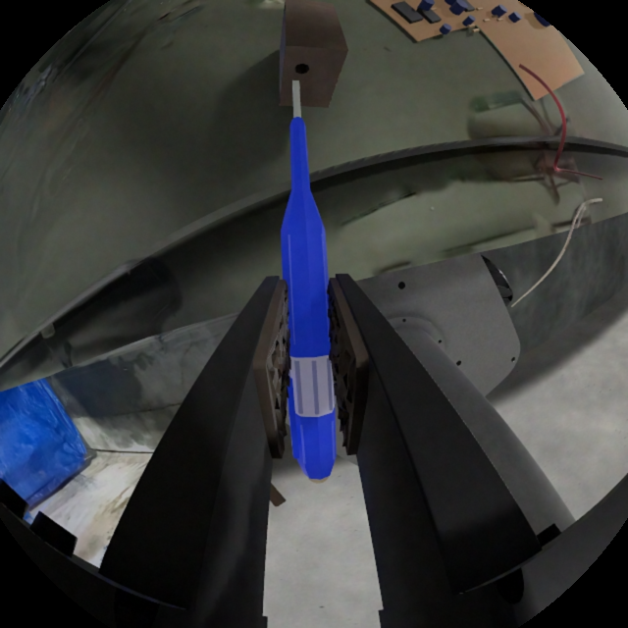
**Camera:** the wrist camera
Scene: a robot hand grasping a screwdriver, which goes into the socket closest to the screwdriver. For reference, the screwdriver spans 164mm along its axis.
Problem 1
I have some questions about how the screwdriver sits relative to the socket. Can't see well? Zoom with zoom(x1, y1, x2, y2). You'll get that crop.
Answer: zoom(240, 40, 340, 140)
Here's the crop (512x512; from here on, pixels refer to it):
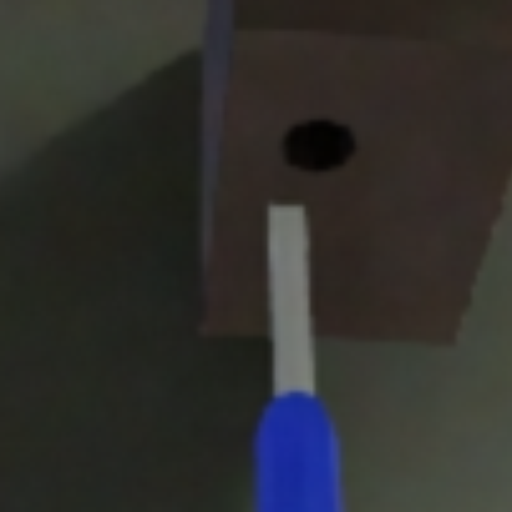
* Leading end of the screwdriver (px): [286, 205]
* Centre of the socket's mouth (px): [318, 146]
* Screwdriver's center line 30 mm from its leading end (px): [296, 435]
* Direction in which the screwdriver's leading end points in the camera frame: [-0.06, -1.00, -0.01]
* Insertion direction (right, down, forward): [-0.07, -1.00, -0.02]
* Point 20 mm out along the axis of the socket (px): [328, 279]
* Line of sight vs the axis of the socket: 37°
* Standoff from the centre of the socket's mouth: 6.8 mm
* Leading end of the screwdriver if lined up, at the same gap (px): [321, 187]
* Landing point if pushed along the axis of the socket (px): [283, 163]
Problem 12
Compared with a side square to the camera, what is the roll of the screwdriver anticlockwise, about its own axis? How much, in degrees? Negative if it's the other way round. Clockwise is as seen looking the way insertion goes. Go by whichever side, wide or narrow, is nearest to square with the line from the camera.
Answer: -8
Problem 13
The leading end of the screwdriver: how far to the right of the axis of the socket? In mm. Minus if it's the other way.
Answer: -3.1
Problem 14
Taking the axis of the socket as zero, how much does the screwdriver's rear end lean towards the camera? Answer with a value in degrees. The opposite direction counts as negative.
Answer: +1
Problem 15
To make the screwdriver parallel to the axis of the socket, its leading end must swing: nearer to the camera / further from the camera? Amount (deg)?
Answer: Nearer, 1°
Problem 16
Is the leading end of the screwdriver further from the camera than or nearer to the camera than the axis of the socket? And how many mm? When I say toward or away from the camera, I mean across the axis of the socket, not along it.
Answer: Further, 2.0 mm
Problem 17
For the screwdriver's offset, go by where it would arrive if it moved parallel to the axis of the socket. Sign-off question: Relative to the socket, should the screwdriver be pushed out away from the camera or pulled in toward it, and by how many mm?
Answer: In toward the camera, 2.0 mm
